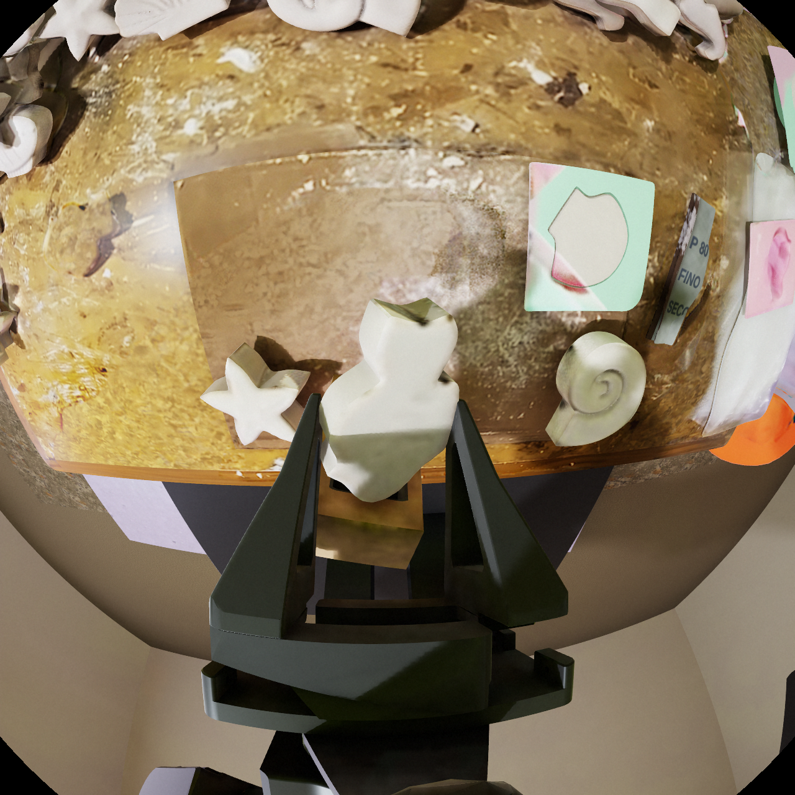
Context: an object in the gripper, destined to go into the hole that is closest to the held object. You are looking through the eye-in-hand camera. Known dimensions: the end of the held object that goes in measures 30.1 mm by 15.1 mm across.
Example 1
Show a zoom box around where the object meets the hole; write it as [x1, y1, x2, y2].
[240, 300, 600, 660]
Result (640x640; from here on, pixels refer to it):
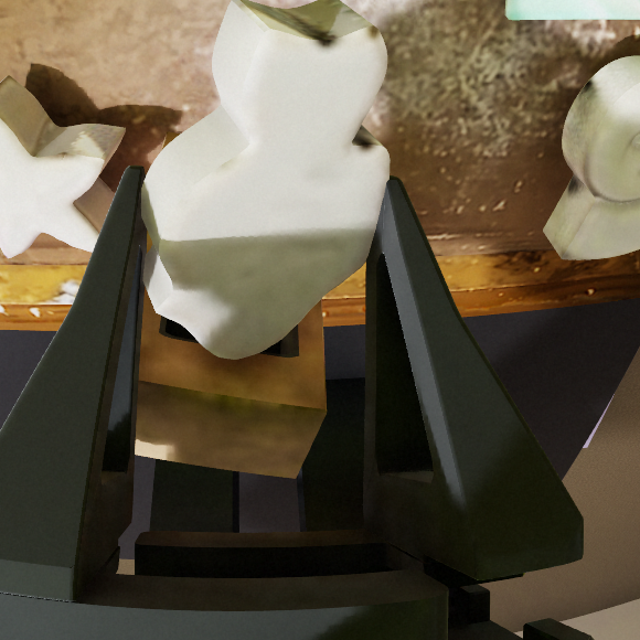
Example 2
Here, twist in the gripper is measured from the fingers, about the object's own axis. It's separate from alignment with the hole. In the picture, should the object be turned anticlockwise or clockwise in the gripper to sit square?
clockwise
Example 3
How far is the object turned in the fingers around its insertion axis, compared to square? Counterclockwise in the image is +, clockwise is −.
19.5°
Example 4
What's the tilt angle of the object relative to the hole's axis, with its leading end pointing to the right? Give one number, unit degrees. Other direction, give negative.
-0.7
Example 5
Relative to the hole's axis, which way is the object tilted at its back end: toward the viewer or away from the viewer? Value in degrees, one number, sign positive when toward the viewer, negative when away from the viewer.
1.4
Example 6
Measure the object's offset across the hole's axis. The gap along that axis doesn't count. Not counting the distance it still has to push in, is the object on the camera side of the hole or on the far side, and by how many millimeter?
On the camera side, 9.6 mm.
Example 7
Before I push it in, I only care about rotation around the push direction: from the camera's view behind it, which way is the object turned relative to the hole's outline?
Counterclockwise
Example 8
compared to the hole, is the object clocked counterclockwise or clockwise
counterclockwise
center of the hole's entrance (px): [230, 320]
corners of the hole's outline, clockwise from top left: [171, 285], [293, 306], [293, 356], [161, 334]
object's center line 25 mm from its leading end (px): [249, 262]
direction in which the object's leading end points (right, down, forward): [-0.22, 0.81, 0.55]
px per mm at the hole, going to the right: 4.0
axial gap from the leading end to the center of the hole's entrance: 4.0 mm
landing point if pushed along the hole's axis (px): [226, 348]
